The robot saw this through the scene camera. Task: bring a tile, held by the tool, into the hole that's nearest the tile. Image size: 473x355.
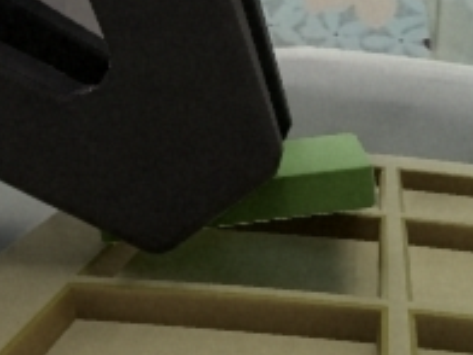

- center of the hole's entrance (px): (251, 238)
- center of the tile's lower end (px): (245, 198)
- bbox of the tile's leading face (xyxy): [98, 164, 378, 246]
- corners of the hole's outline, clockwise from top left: (83, 274), (159, 200), (382, 215), (381, 296)
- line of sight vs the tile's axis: 79 degrees
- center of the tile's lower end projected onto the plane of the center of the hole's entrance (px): (244, 229)
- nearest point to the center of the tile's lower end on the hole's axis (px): (252, 206)

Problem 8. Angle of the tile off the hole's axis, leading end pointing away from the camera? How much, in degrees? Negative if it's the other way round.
-3

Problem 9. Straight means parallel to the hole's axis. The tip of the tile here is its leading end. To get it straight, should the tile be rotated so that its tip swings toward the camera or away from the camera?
Away from the camera

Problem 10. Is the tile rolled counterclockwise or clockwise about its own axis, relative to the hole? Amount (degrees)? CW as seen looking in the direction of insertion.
counterclockwise, 5 degrees

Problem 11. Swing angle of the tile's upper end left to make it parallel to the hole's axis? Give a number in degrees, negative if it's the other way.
-10

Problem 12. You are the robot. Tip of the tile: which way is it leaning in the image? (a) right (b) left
a

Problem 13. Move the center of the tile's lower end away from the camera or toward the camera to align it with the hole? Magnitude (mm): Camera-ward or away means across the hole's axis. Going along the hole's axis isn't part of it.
toward, 3.3 mm

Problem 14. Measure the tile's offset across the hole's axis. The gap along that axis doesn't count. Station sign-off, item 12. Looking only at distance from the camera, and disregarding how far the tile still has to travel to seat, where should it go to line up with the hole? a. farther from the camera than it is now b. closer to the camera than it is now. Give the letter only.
b

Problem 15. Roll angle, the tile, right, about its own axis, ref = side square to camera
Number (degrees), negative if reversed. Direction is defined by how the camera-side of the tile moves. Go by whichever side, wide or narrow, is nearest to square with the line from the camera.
-5
